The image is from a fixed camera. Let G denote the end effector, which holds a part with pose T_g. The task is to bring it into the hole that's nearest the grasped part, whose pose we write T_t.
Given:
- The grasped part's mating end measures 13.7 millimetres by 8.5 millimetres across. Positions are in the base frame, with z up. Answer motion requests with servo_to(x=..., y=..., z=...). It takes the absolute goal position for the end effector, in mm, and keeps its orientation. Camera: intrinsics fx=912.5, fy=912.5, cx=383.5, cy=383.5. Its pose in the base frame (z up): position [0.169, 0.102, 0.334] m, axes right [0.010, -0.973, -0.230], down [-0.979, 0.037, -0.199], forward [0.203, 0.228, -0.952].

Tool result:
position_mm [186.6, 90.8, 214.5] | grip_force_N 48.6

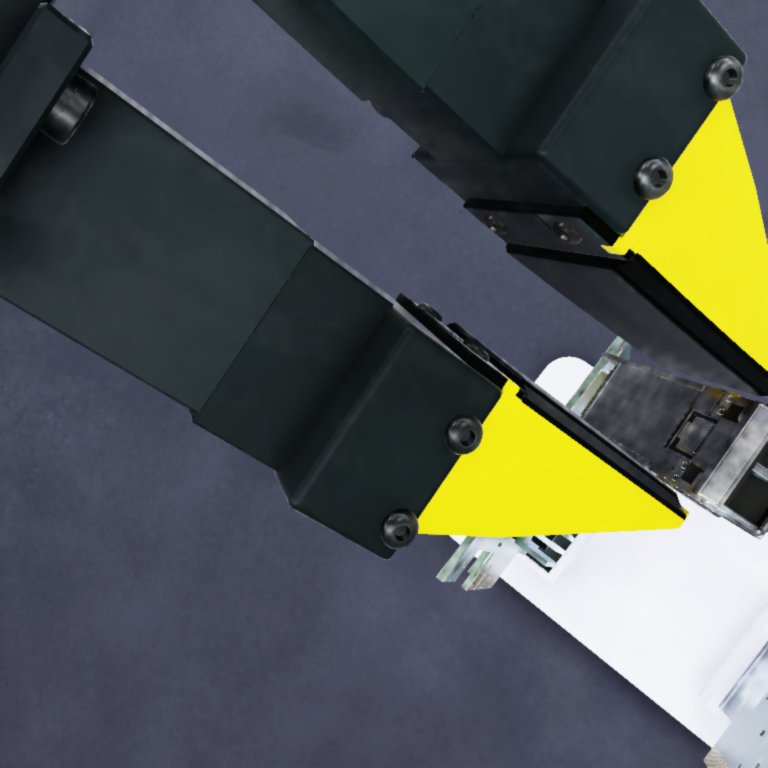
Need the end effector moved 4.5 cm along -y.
servo_to(x=186.6, y=45.8, z=214.5)
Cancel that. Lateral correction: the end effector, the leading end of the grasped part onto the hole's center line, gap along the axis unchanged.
servo_to(x=186.5, y=90.5, z=214.5)
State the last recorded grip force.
48.6 N
